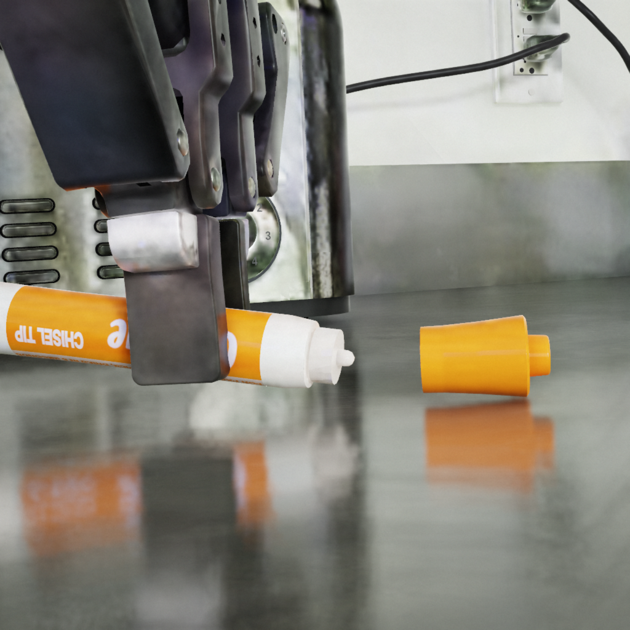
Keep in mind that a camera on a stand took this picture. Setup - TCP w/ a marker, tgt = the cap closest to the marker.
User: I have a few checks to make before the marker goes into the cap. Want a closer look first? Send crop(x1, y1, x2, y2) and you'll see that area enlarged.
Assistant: crop(210, 180, 510, 480)
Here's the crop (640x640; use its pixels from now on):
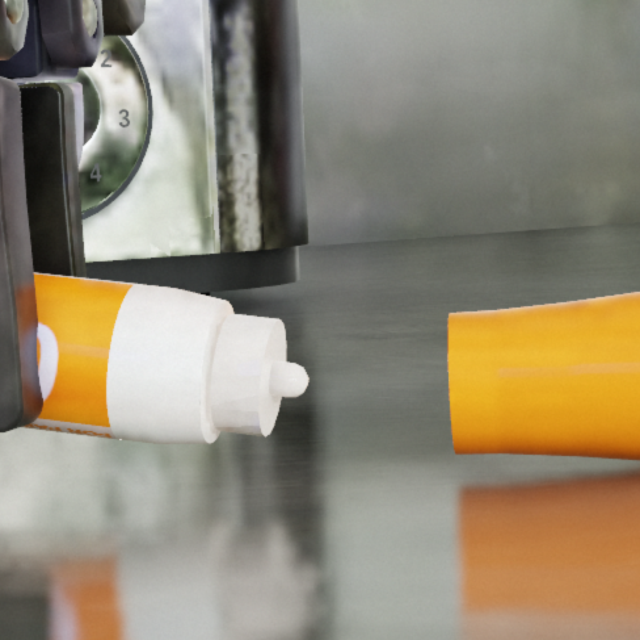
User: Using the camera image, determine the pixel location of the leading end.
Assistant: (308, 382)
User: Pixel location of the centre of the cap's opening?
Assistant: (452, 383)
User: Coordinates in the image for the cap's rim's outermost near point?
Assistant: (449, 383)
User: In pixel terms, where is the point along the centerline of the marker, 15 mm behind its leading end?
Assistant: (173, 366)
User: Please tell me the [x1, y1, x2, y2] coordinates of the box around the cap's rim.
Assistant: [448, 320, 457, 447]
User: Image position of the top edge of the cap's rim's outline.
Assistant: (449, 319)
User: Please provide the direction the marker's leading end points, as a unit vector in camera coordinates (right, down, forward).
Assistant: [0.97, 0.10, -0.23]
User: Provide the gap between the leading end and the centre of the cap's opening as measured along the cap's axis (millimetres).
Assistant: 15.1
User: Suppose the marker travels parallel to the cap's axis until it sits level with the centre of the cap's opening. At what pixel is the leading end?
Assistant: (449, 376)
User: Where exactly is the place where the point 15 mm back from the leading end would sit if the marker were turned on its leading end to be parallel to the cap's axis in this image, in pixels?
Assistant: (171, 387)
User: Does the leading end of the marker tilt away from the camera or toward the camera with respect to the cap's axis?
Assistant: Toward
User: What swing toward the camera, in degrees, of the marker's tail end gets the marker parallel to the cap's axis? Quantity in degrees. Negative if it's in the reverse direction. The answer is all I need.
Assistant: +4
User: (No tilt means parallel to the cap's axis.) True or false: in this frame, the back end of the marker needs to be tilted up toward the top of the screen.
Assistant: False
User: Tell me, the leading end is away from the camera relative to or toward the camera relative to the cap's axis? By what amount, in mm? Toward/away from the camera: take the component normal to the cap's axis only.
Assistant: Can't tell exactly from this view: somewhere between 9.0 mm toward and 3.0 mm away. I'd look again from closer, or from another side.
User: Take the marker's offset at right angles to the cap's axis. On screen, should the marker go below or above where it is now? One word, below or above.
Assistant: below
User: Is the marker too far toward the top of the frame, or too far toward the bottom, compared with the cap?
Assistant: Too far toward the top
